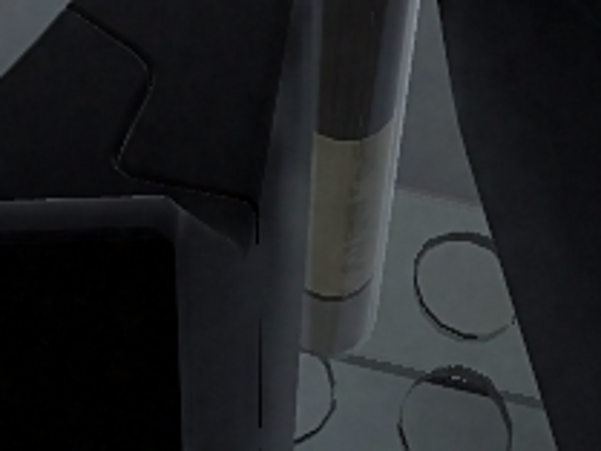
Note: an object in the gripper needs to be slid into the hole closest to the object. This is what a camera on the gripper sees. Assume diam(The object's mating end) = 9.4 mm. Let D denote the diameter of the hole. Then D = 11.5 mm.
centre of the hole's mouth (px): (278, 382)
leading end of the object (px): (326, 311)
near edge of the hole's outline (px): (263, 438)
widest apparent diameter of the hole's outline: 117 px
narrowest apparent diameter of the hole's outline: 108 px
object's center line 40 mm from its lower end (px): (344, 98)
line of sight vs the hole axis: 23°
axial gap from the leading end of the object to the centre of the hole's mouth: 18 mm
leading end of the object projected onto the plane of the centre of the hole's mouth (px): (304, 388)
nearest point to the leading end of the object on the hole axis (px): (299, 305)

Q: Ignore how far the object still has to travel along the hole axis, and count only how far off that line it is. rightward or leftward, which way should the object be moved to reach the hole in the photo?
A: leftward

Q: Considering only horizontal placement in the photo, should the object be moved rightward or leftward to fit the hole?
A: It should be moved leftward.

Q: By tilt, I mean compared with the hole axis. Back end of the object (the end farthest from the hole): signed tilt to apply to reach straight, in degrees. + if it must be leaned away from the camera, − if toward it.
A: 2°

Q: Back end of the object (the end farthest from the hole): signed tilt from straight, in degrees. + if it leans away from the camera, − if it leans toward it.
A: -2°

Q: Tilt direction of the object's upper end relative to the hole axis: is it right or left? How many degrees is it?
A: left, 5°

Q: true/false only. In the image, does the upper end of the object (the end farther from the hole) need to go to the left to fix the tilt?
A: false
